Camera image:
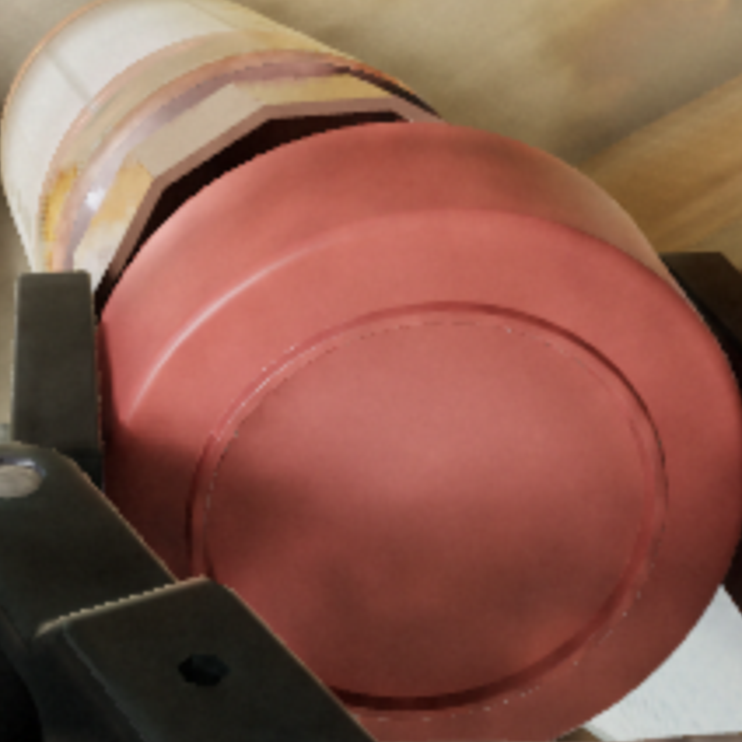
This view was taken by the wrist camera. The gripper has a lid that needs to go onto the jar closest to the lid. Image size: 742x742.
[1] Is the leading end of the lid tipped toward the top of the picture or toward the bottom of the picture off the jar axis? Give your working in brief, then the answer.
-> Leading end at [381, 406]
20 mm back along its center line: [427, 520]
If it were straight, that would be at [455, 482]
The difference has a component of 38.6 px toward the bottom of the picture
At about 11.37 px/mm, that's 38.6 / 11.37 = 3.4 mm
Its tail end leans asin(3.4 / 20) = 10° that way, so its leading end points toward the top of the picture
Answer: up

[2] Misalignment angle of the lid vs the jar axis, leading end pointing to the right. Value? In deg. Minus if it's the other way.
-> 6

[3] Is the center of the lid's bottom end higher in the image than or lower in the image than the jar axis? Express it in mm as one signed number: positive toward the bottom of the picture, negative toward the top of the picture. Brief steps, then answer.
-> Leading end at [381, 406], jar at [334, 337]
Gap along the axis ≈ 12.5 mm
Pushed straight on, it lands at [343, 366]
Its miss has a component of 29.3 px toward the bottom of the picture
Scale that way ≈ 9.52 px/mm
Offset = 29.3 / 9.52 = 3.1 mm
Answer: 3.1

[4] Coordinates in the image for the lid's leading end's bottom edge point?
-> [358, 654]

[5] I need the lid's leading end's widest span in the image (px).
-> 607

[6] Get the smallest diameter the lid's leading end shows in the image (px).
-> 523

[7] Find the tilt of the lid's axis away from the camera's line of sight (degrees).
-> 30
